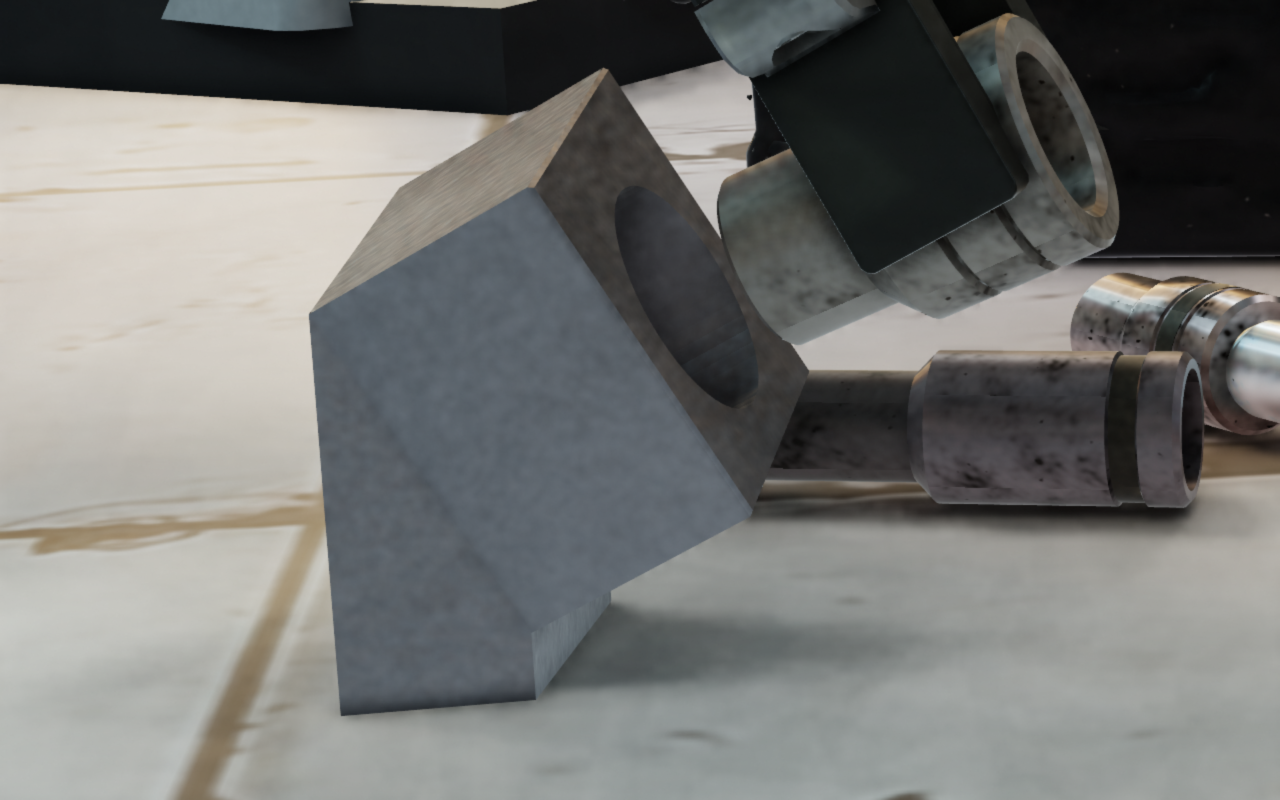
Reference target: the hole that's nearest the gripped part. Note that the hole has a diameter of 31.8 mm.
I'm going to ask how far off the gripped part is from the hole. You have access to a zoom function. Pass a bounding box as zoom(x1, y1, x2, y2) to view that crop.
zoom(500, 70, 1230, 800)
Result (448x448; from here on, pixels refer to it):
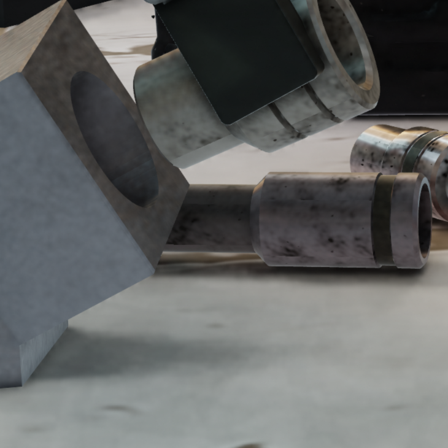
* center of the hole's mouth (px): [115, 139]
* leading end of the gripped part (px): [160, 117]
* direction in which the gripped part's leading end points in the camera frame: [-0.85, 0.37, 0.38]
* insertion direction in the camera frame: [-0.81, 0.45, 0.37]
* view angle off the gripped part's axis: 69.8 degrees
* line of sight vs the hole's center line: 69.7 degrees
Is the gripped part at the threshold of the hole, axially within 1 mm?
no
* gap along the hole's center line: 11.9 mm
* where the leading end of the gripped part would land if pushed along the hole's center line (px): [112, 144]
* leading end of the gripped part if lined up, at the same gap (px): [162, 112]
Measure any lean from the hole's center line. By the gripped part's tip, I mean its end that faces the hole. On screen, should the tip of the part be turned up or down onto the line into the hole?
down
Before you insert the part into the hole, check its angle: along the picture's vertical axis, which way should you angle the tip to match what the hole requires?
Down
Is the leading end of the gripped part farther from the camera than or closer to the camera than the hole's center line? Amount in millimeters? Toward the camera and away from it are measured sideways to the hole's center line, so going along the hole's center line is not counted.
2.7 mm closer
